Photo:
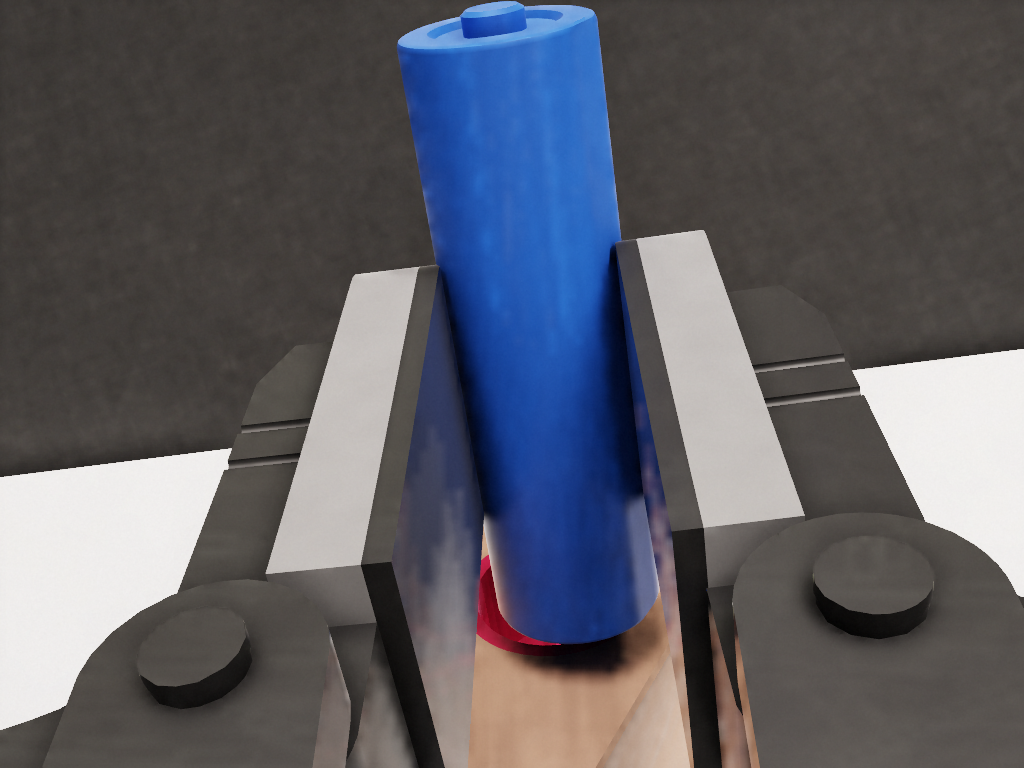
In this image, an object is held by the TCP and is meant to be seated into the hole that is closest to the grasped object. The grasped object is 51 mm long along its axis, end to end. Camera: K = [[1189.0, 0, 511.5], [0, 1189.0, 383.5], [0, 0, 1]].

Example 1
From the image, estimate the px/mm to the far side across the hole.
7.1
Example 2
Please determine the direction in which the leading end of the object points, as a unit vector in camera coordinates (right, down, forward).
[0.14, 0.89, 0.43]
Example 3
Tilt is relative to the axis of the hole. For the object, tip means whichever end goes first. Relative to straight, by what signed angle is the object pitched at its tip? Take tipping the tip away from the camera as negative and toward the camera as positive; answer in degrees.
+6°
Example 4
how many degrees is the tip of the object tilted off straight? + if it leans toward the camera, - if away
+6°
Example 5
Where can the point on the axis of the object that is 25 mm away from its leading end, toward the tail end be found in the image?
(541, 342)
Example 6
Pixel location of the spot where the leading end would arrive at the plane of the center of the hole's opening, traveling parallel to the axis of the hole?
(583, 632)
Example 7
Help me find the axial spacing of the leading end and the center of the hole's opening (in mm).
4
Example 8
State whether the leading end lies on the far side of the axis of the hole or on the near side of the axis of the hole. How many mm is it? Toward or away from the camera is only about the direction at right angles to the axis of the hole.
6 mm to the near side
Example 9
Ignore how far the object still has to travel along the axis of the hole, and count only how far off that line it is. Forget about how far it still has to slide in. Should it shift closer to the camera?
No
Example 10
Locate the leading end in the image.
(579, 599)
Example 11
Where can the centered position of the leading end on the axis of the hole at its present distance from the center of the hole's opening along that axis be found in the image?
(549, 557)
